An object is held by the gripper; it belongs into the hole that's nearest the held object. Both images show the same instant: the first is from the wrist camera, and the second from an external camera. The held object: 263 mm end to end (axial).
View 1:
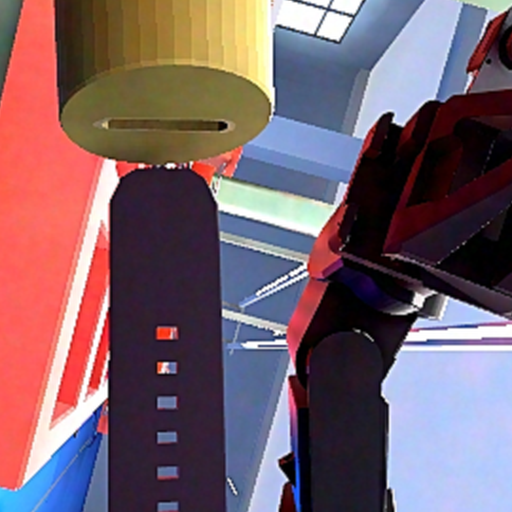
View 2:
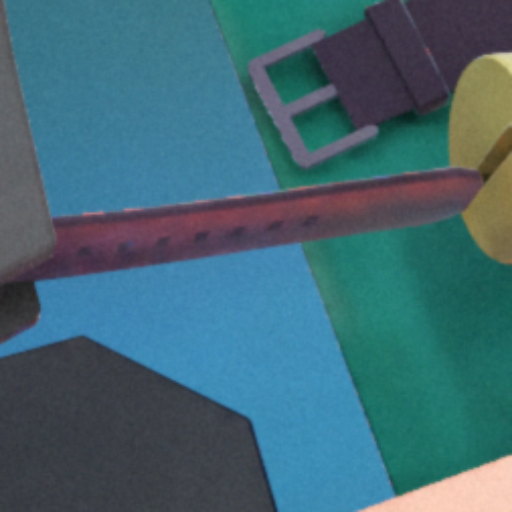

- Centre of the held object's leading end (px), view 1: [162, 169]
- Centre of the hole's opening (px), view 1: [166, 124]
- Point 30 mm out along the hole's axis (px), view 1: [172, 298]
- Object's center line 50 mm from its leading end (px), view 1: [172, 441]
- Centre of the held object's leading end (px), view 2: [472, 192]
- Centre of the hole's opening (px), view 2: [492, 159]
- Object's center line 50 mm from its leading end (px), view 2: [194, 219]
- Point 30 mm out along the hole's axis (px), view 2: [333, 178]
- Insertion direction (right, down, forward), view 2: [0.92, -0.11, 0.38]
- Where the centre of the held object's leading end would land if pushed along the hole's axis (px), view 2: [501, 188]
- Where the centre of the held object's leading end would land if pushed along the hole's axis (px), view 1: [161, 138]
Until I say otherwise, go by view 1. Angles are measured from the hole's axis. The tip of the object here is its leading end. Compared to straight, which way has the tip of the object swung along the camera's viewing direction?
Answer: Away from the camera
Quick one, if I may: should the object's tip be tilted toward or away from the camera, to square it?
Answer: Toward
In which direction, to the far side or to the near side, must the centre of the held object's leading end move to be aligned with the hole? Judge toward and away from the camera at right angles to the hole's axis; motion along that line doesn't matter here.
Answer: Near side
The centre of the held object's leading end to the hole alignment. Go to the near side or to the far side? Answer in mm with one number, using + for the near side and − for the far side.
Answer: 5.6
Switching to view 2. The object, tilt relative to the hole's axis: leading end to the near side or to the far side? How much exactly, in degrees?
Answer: Near side, 1.1 degrees
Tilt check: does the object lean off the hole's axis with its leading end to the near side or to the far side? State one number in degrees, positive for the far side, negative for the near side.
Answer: -1.1
